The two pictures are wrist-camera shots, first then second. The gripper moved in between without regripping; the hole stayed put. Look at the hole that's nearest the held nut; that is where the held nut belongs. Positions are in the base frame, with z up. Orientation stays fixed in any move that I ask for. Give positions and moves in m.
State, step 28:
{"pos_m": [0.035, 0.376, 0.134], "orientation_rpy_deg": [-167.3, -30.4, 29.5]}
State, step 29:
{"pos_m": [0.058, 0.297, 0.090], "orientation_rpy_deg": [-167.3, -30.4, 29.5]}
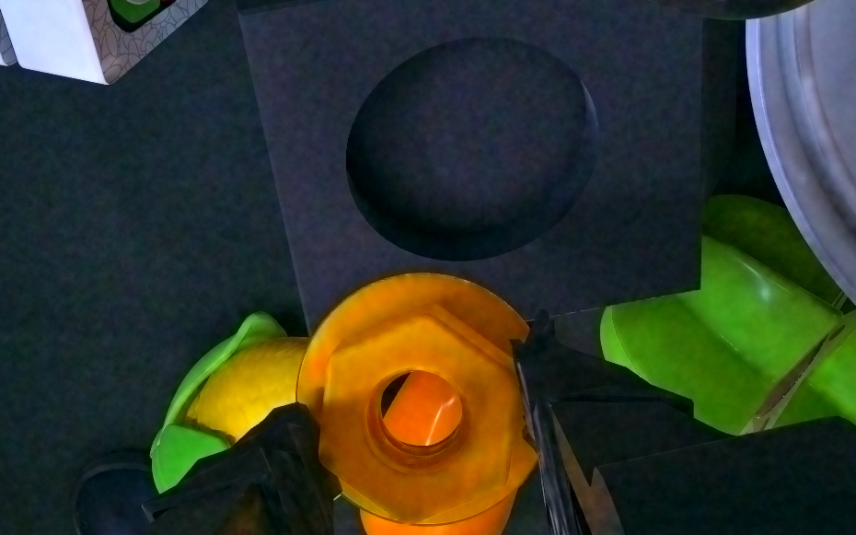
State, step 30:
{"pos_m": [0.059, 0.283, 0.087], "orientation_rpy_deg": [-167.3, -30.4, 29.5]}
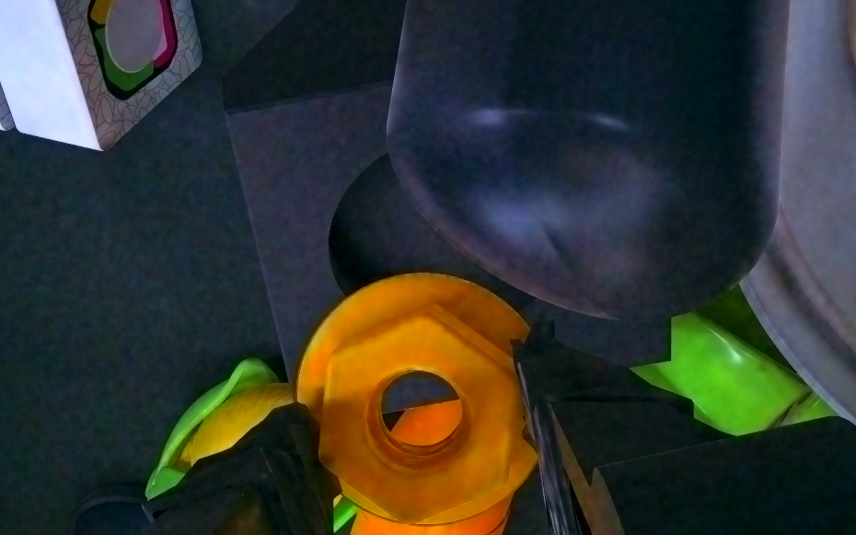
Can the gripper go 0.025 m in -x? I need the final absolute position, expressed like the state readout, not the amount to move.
[0.034, 0.283, 0.087]
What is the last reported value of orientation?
[-167.3, -30.4, 29.5]
